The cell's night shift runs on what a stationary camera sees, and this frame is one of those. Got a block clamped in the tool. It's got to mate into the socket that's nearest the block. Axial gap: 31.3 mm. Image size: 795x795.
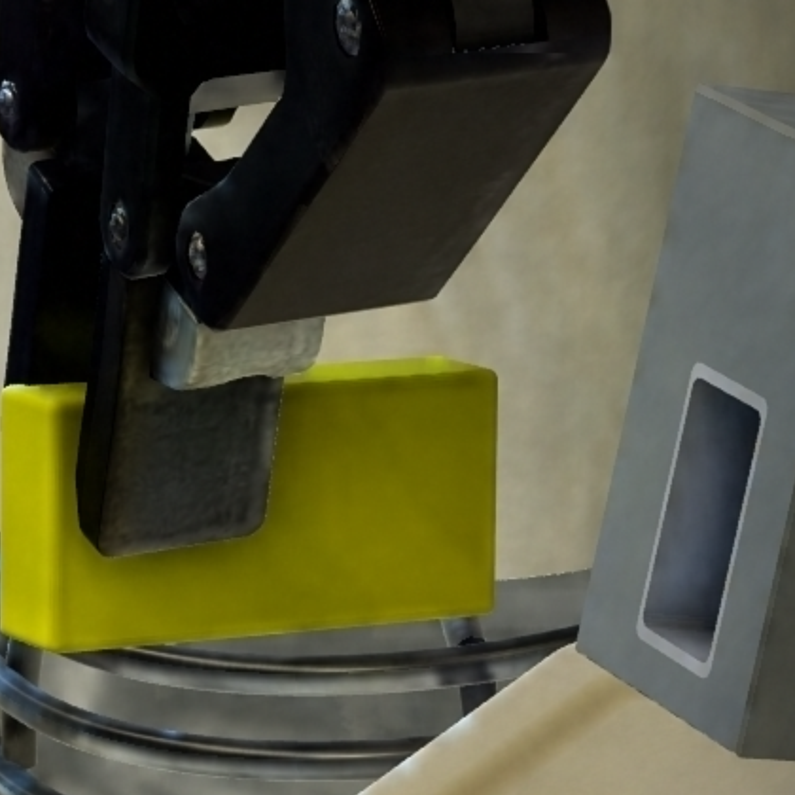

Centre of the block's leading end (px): (470, 484)

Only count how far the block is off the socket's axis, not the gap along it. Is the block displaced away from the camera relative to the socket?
Yes

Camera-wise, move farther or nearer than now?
Nearer
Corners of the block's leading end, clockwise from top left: (441, 353), (502, 369), (498, 615), (438, 596)

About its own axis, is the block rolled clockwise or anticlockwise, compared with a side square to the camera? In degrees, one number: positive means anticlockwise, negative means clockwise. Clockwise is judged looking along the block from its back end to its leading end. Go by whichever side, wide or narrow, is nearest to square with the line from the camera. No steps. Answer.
-11

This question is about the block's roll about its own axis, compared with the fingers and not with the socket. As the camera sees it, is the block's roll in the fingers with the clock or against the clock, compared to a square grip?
against the clock
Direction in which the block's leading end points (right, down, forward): [0.87, -0.07, 0.50]

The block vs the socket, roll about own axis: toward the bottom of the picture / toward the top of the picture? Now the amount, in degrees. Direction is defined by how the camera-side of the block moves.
Up, 8°

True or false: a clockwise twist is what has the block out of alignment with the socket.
False
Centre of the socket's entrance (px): (701, 519)
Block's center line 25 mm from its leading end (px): (283, 499)
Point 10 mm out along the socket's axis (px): (629, 514)

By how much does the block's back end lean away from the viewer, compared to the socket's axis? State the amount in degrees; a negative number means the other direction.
-1
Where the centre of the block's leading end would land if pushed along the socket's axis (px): (697, 502)

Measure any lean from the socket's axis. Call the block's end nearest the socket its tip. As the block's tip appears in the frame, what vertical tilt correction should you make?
Tip tilted down

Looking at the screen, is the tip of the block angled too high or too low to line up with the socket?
Too high
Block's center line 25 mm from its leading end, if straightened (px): (282, 469)
